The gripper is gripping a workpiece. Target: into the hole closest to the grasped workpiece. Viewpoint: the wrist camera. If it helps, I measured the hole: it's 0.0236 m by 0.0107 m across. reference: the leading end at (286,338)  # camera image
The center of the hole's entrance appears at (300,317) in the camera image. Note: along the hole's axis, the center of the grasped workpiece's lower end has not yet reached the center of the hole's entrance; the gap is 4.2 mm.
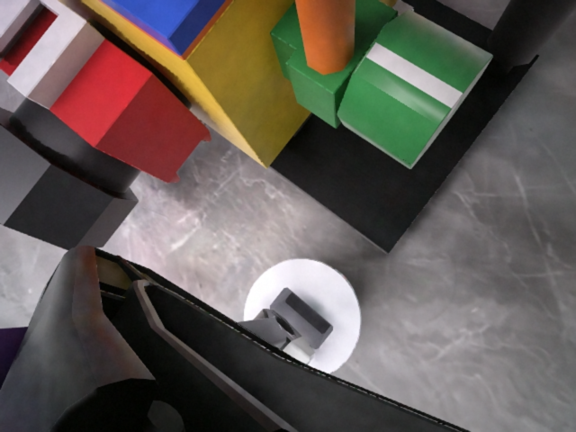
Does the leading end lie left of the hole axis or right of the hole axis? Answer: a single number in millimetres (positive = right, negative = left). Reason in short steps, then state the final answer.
Leading end at (286,338), hole at (300,317)
Gap along the axis ≈ 4.2 mm
Pushed straight in, it lands at (287,336)
Its miss has a component of 13.0 px left
Scale that way ≈ 2.67 px/mm
Offset = 13.0 / 2.67 = 4.9 mm
Answer: -4.9

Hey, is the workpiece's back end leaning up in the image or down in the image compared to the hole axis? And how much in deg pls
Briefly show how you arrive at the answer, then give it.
Leading end at (286,338)
10 mm back along its center line: (278,341)
If it were straight, that would be at (281,343)
The difference has a component of 2.1 px up in the image
At about 3.13 px/mm, that's 2.1 / 3.13 = 0.7 mm
Its back end leans asin(0.7 / 10) = 4° that way, so its leading end points down in the image
Answer: up, 4°

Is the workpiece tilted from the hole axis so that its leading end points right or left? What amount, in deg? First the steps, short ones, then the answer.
Leading end at (286,338)
10 mm back along its center line: (278,341)
If it were straight, that would be at (281,343)
The difference has a component of 2.4 px left
At about 2.96 px/mm, that's 2.4 / 2.96 = 0.8 mm
Its back end leans asin(0.8 / 10) = 5° that way, so its leading end points right
Answer: right, 5°

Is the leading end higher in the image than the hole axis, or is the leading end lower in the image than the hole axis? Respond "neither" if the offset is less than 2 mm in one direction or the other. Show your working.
Leading end at (286,338), hole at (300,317)
Gap along the axis ≈ 4.2 mm
Pushed straight in, it lands at (287,336)
Its miss has a component of 19.5 px down in the image
Scale that way ≈ 2.79 px/mm
Offset = 19.5 / 2.79 = 7.0 mm
Answer: lower

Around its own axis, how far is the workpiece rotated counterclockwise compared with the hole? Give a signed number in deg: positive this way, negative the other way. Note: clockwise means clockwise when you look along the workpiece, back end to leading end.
-3

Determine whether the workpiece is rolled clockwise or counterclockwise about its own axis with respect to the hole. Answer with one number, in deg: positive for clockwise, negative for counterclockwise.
3
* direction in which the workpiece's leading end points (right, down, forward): [0.24, 0.22, 0.95]
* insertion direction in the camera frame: [0.16, 0.16, 0.97]
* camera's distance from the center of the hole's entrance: 14.1 cm
